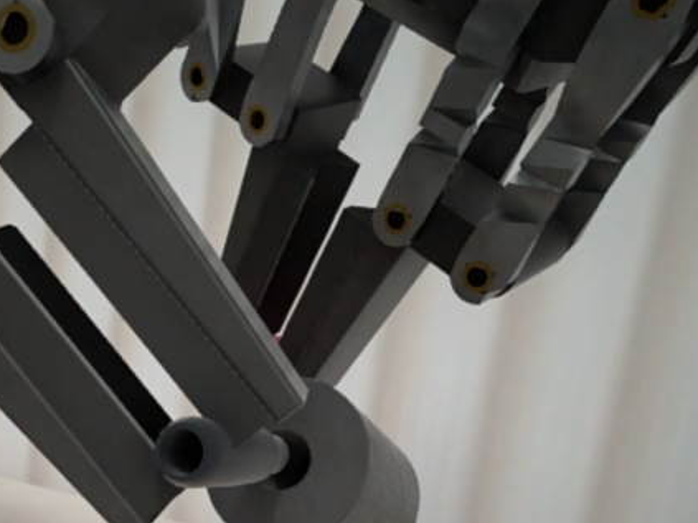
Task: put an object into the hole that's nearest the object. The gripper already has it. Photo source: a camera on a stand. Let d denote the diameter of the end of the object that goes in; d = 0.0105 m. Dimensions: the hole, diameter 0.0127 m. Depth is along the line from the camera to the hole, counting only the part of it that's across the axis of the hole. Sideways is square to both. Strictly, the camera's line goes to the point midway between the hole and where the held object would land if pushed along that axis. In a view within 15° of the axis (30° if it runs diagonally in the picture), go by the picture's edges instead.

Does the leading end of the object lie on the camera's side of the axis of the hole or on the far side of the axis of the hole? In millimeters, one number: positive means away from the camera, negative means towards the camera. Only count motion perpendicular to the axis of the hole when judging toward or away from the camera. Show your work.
Leading end at (268, 454), hole at (281, 459)
Gap along the axis ≈ 5.0 mm
Pushed straight in, it lands at (278, 459)
Its miss has a component of 2.5 px away from the camera
Scale that way ≈ 4.48 px/mm
Offset = 2.5 / 4.48 = 0.6 mm
Answer: 0.6
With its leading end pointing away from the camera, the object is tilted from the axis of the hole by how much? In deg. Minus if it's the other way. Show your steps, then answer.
Leading end at (268, 454)
50 mm back along its center line: (181, 451)
If it were straight, that would be at (135, 379)
The difference has a component of 69.1 px towards the camera
At about 5.92 px/mm, that's 69.1 / 5.92 = 11.7 mm
Its back end leans asin(11.7 / 50) = 14° that way, so its leading end points away from the camera
Answer: 14
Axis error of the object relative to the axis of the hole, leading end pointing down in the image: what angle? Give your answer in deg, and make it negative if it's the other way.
-6
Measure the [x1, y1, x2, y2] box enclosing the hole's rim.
[252, 429, 310, 489]
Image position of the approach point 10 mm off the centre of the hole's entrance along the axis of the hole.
(262, 448)
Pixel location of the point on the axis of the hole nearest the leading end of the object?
(271, 454)
